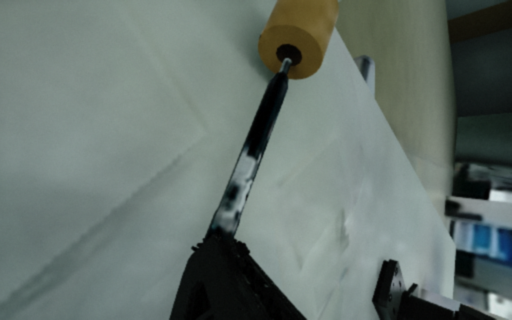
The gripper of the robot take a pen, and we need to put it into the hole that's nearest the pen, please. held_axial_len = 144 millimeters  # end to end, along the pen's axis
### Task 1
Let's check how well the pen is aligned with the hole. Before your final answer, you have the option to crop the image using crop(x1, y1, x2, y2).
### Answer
crop(250, 30, 350, 130)
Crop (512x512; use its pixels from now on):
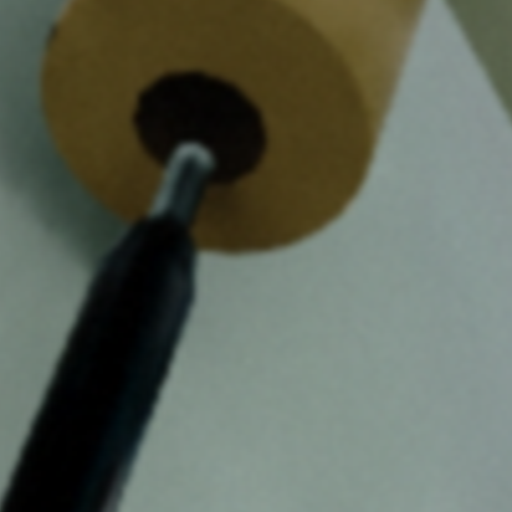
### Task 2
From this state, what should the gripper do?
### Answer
It's lined up and straight, so slide it straight in.
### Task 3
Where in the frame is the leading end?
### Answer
[193, 161]
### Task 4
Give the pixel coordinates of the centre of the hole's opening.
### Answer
[199, 131]
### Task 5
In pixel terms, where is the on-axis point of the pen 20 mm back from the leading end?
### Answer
[135, 311]
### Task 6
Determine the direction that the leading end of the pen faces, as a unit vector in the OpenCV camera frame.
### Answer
[0.33, -0.89, 0.32]
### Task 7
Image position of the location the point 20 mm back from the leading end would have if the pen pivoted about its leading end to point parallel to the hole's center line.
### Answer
[132, 312]
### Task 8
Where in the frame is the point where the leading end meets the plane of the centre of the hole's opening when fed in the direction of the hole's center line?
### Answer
[199, 145]
